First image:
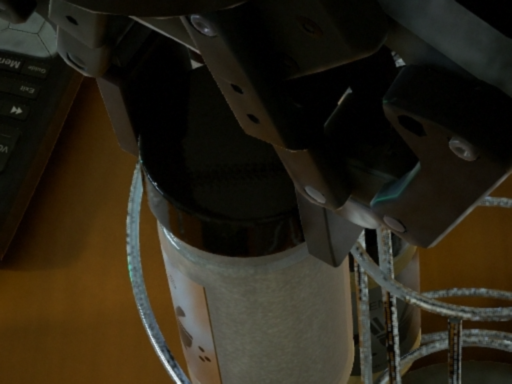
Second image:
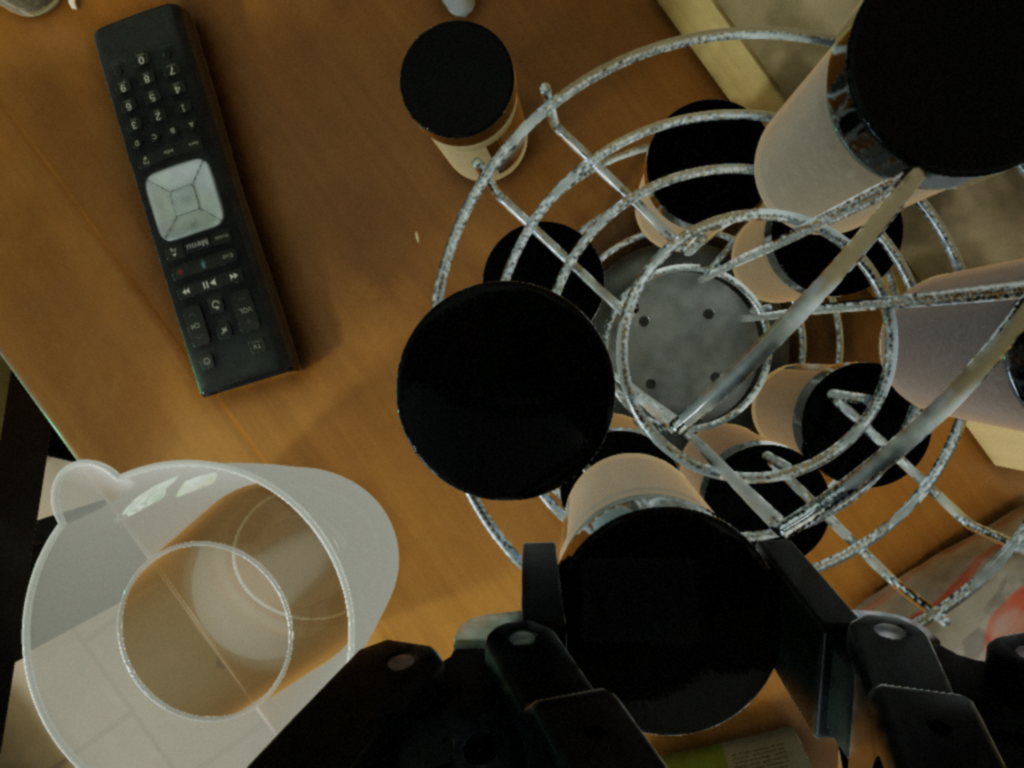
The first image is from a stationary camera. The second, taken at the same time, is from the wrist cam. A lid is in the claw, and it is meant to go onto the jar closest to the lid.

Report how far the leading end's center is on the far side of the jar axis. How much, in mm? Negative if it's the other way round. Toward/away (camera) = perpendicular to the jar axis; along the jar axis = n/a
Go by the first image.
-1

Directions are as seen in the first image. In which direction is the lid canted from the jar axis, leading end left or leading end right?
left

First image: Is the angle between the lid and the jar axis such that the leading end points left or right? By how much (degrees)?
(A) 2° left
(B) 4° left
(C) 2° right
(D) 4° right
B

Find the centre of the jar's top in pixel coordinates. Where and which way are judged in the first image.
(247, 192)

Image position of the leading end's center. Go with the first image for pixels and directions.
(244, 172)

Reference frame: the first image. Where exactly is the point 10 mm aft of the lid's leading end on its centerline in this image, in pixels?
(244, 144)

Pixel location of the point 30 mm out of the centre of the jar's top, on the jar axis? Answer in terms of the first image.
(235, 109)

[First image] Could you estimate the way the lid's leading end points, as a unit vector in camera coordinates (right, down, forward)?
[0.01, 0.59, 0.81]

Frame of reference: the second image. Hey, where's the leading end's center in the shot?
(657, 603)

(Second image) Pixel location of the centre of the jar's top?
(652, 589)

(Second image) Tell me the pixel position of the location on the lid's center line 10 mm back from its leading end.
(665, 618)

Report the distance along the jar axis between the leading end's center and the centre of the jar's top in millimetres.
8 mm

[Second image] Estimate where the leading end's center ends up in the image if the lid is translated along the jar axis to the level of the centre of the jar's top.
(654, 591)

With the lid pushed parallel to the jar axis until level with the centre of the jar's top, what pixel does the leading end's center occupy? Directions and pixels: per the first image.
(248, 194)
